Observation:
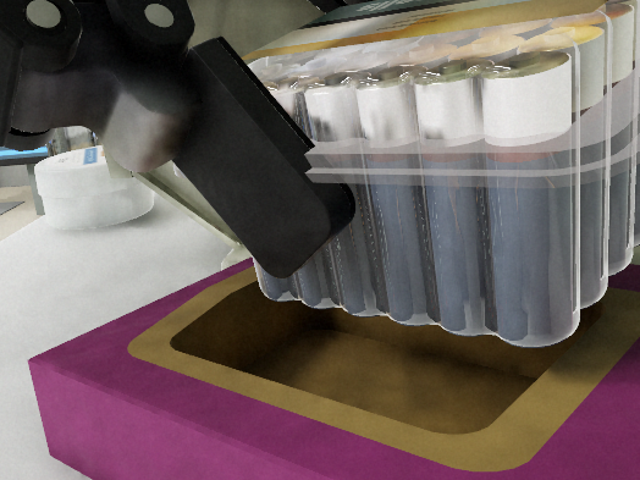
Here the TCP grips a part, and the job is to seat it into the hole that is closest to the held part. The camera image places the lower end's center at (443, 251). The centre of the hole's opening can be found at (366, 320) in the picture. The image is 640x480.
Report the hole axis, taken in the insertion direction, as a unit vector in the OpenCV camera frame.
[0.13, 0.90, 0.42]

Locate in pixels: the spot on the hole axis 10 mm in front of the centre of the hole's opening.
(366, 273)

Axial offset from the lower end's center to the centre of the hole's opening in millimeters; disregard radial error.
11 mm

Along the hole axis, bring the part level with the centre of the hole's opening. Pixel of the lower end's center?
(441, 301)

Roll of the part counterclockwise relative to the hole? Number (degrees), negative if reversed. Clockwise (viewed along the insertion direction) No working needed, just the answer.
-1

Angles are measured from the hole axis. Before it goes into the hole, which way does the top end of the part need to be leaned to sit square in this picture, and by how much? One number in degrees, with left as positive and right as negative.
-7°

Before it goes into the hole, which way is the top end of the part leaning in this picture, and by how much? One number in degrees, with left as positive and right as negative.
7°

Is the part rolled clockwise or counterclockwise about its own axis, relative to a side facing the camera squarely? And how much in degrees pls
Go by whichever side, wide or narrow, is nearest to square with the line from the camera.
Clockwise, 31°

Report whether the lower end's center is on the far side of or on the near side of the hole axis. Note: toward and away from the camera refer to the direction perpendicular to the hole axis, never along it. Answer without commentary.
Far side

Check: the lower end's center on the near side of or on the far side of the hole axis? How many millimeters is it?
Far side, 10 mm

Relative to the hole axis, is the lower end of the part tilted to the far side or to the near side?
Far side

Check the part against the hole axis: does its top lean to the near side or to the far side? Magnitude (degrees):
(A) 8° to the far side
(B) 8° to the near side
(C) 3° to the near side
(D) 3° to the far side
B
